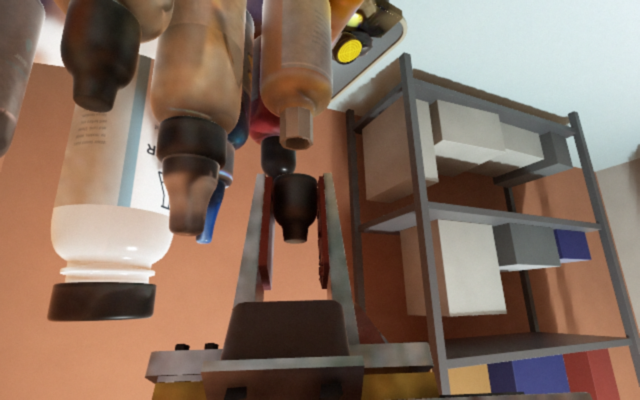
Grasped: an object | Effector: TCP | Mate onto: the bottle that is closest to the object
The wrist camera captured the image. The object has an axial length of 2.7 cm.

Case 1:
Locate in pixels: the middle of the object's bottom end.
(295, 181)
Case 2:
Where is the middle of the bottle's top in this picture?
(296, 143)
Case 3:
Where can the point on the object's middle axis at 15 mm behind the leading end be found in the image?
(295, 213)
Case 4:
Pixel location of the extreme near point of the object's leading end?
(295, 172)
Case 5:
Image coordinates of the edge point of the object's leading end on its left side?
(273, 181)
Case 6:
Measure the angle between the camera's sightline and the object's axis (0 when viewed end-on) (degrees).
67°
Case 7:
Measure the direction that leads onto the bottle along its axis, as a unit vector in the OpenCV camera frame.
[-0.02, -0.96, 0.29]
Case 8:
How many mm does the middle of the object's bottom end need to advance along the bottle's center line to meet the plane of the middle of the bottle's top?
16.2 mm
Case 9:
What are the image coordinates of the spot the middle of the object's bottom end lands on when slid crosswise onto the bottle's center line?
(296, 177)
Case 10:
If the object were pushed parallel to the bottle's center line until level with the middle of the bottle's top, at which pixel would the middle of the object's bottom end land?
(295, 148)
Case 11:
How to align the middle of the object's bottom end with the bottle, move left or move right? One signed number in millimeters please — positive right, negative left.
0.5
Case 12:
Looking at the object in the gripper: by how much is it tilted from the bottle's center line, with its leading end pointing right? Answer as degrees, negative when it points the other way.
0
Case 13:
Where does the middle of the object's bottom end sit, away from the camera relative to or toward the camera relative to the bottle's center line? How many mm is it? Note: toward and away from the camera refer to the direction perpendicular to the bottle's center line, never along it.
away, 4.9 mm
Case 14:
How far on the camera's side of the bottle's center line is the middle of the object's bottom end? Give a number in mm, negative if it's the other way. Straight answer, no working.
-4.9
